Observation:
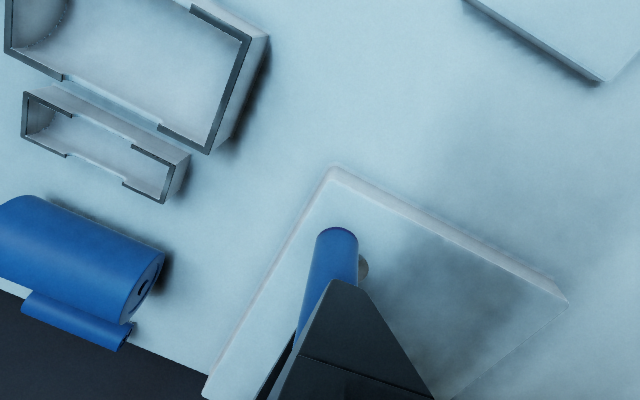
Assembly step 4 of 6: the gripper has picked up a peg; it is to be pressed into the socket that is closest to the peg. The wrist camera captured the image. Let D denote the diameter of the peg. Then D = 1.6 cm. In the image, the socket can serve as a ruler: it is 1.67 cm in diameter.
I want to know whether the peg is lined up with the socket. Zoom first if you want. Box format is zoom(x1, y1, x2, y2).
zoom(250, 140, 410, 300)
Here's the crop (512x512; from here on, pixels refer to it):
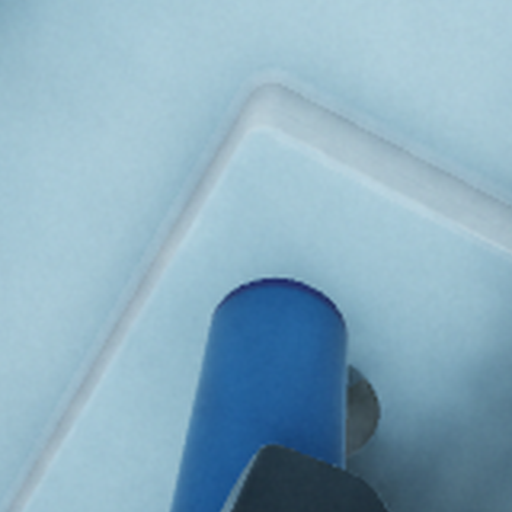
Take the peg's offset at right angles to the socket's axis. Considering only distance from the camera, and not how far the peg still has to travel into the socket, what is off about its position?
It is too close to the camera
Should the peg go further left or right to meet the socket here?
right
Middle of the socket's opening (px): [309, 411]
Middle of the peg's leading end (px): [278, 333]
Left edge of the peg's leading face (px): [210, 327]
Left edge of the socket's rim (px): [240, 404]
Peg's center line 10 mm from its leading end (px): [272, 387]
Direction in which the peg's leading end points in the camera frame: [0.11, -0.47, 0.87]
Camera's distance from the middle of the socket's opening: 13.6 cm
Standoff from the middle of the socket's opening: 1 mm
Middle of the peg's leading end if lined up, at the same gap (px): [309, 417]
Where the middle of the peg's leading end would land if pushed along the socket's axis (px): [279, 328]
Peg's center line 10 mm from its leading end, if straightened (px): [272, 387]
